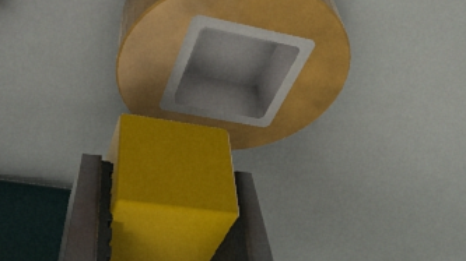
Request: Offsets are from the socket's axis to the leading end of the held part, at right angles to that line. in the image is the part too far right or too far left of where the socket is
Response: too far left
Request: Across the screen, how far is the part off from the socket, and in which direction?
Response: 22.8 mm to the left
